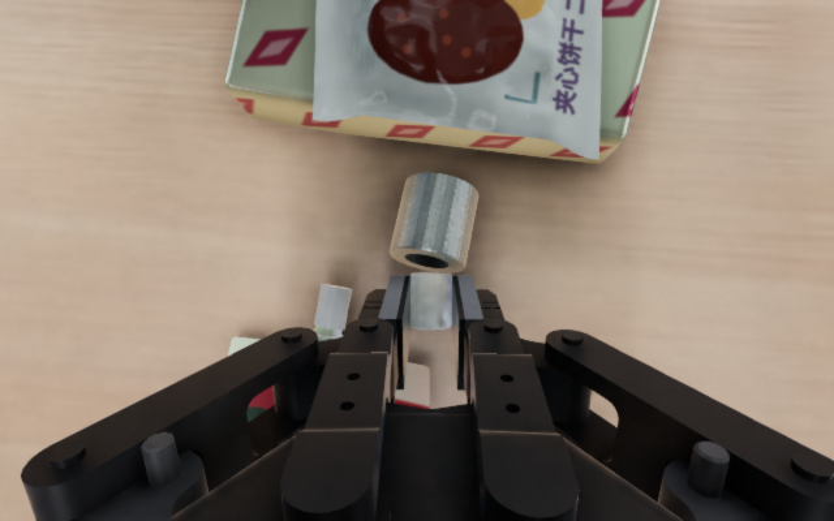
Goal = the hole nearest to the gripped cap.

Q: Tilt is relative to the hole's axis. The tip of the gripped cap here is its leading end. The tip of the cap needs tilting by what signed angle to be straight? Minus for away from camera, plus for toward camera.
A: -15°
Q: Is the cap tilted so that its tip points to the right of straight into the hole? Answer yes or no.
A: no
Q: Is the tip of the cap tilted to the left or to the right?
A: The tip is tilted to the left.
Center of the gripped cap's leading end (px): (431, 273)
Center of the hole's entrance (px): (426, 261)
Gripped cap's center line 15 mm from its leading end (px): (430, 316)
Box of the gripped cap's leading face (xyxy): [410, 272, 452, 273]
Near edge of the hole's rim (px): (427, 255)
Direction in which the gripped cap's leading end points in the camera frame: [0.01, -1.00, 0.00]
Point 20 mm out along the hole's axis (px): (414, 318)
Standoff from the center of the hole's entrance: 3 mm
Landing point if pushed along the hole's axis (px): (433, 263)
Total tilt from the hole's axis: 19°
